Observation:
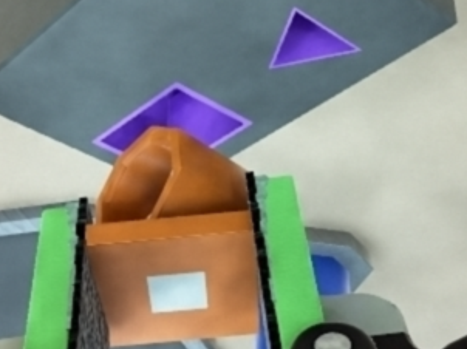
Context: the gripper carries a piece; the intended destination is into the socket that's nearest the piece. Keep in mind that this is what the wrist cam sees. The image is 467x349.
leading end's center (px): [169, 162]
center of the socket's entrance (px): [170, 132]
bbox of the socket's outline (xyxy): [99, 87, 244, 172]
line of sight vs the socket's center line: 56 degrees
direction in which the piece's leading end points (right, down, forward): [-0.06, -0.72, 0.69]
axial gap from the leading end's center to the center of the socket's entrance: 1.29 cm
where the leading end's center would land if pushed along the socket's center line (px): [171, 108]

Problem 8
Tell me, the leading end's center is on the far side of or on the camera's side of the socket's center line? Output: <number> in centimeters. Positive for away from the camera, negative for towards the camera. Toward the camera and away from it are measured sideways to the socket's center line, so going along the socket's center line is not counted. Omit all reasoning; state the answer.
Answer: -0.87

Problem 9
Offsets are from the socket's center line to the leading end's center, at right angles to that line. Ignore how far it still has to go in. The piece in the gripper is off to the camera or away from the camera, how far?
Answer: To the camera, 8.7 mm.

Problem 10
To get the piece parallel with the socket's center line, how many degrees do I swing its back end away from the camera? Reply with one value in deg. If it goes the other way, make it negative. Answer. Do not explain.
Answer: +15

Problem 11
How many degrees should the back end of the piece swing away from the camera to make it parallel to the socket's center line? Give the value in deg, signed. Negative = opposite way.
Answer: +15

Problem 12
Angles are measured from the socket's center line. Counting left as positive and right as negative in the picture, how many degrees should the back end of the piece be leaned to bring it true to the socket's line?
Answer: 4°

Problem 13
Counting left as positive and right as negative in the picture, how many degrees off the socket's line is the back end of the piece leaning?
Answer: -4°
